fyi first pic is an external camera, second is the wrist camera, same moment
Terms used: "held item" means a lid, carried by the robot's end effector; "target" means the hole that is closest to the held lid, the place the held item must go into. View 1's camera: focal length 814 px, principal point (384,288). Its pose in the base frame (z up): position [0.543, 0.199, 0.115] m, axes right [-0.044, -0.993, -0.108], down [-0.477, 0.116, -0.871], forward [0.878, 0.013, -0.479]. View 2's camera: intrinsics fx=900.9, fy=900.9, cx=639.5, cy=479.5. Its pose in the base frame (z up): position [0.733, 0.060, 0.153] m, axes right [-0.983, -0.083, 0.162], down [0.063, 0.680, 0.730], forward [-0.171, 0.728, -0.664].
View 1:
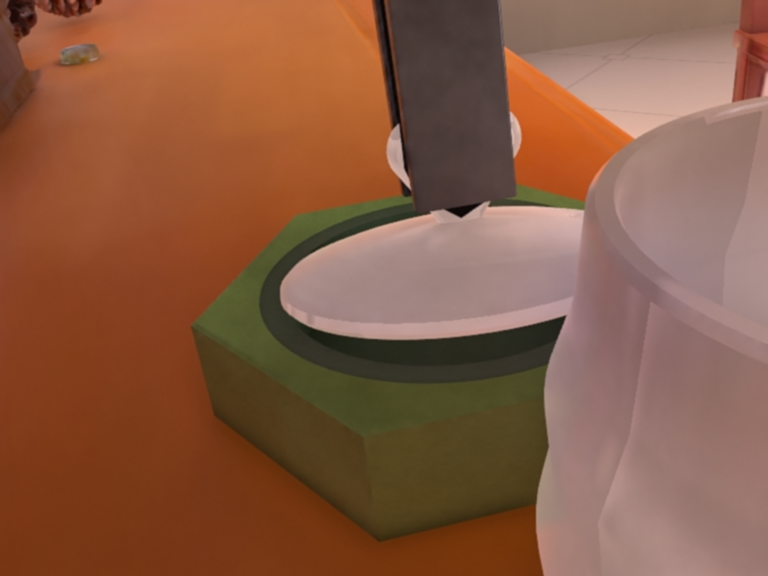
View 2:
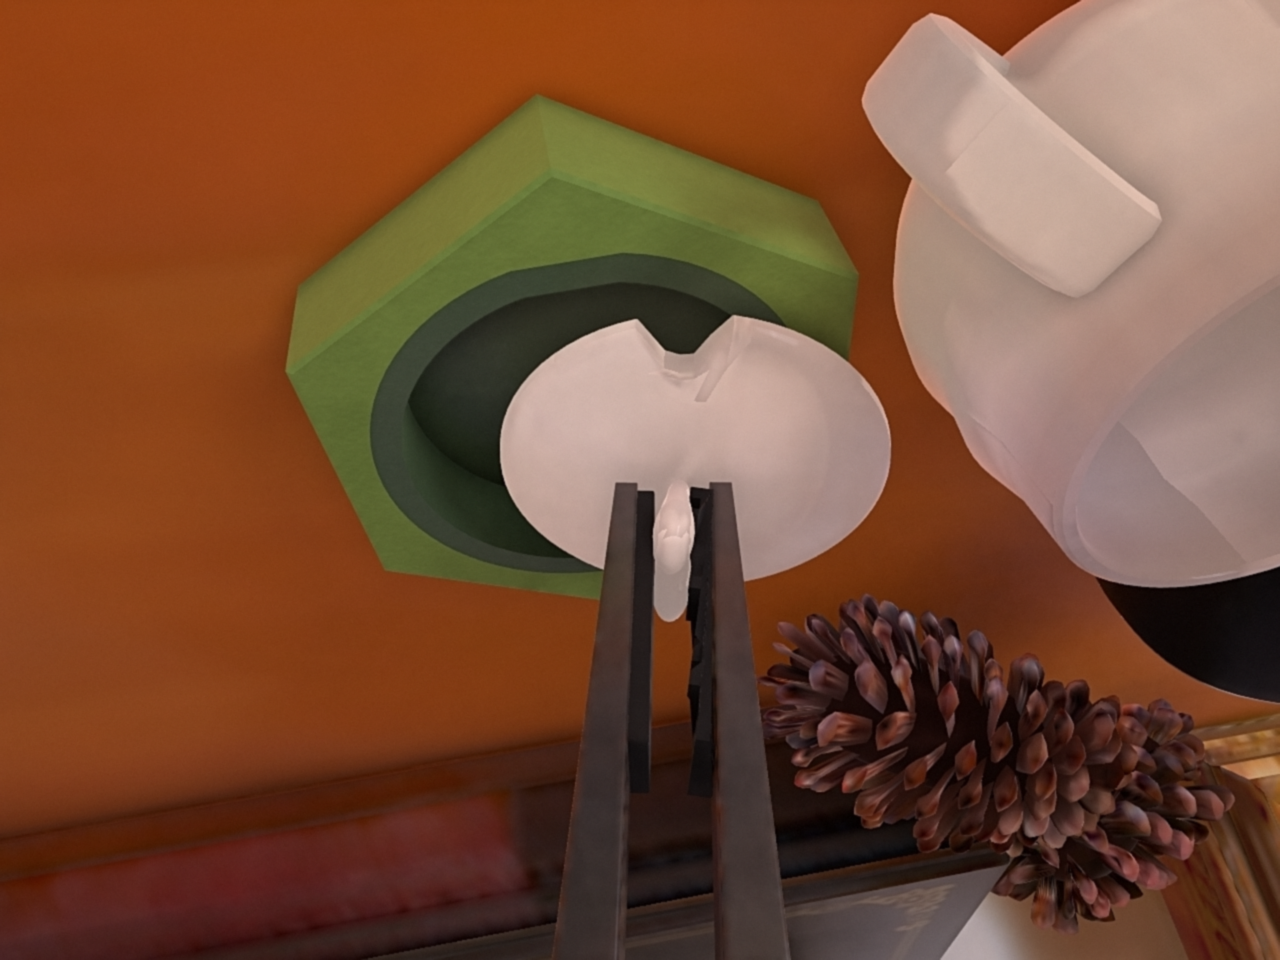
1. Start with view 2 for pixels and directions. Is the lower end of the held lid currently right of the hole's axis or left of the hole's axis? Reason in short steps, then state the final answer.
Leading end at (692,462), hole at (596,440)
Gap along the axis ≈ 9.2 mm
Pushed straight in, it lands at (683,429)
Its miss has a component of 87.5 px right
Scale that way ≈ 4.94 px/mm
Offset = 87.5 / 4.94 = 17.7 mm
Answer: right
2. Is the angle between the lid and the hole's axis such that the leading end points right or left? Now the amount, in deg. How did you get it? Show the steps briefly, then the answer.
Leading end at (692,462)
20 mm back along its center line: (692,543)
If it were straight, that would be at (715,540)
The difference has a component of 22.2 px left
At about 5.5 px/mm, that's 22.2 / 5.5 = 4.0 mm
Its rear end leans asin(4.0 / 20) = 12° that way, so its leading end points right
Answer: 12° right
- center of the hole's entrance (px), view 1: (446,272)
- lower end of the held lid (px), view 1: (460,272)
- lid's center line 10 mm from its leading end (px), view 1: (454,225)
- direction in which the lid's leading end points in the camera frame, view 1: [0.15, 0.94, 0.29]
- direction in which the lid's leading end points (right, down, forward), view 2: [0.04, -0.75, 0.66]
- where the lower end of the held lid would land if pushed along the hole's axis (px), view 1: (463,309)
